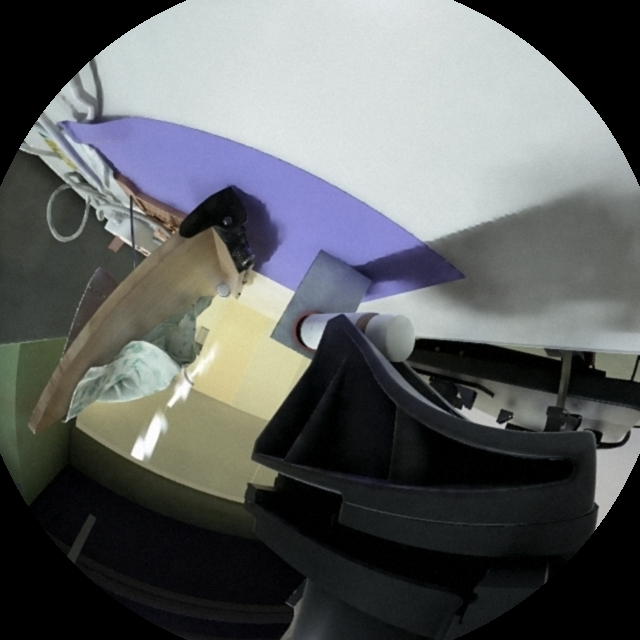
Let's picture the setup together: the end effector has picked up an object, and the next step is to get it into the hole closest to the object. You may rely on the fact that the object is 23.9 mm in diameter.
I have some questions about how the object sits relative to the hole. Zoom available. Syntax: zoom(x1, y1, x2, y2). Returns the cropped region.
zoom(250, 210, 430, 390)
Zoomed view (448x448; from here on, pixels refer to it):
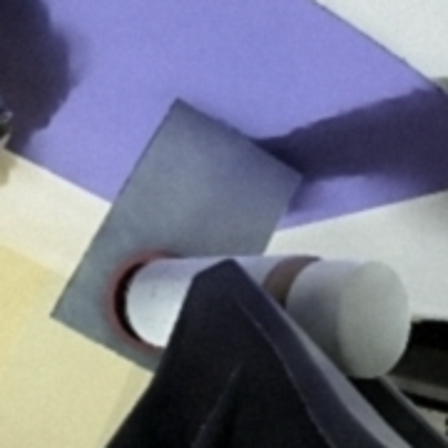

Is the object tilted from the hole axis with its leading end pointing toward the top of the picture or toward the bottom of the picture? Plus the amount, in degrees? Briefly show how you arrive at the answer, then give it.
Leading end at [159, 302]
50 mm back along its center line: [276, 311]
If it were straight, that would be at [206, 299]
The difference has a component of 12.8 px toward the bottom of the picture
At about 4.9 px/mm, that's 12.8 / 4.9 = 2.6 mm
Its tail end leans asin(2.6 / 50) = 3° that way, so its leading end points toward the top of the picture
Answer: Up, 3°

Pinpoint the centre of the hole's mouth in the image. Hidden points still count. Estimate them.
[157, 301]

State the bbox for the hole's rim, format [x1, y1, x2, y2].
[113, 257, 199, 344]

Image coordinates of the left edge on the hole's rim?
[113, 301]

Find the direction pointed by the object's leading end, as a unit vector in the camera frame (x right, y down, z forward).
[-0.51, 0.00, 0.86]

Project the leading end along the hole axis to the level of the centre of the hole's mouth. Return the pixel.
[157, 302]

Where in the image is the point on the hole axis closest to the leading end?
[159, 301]
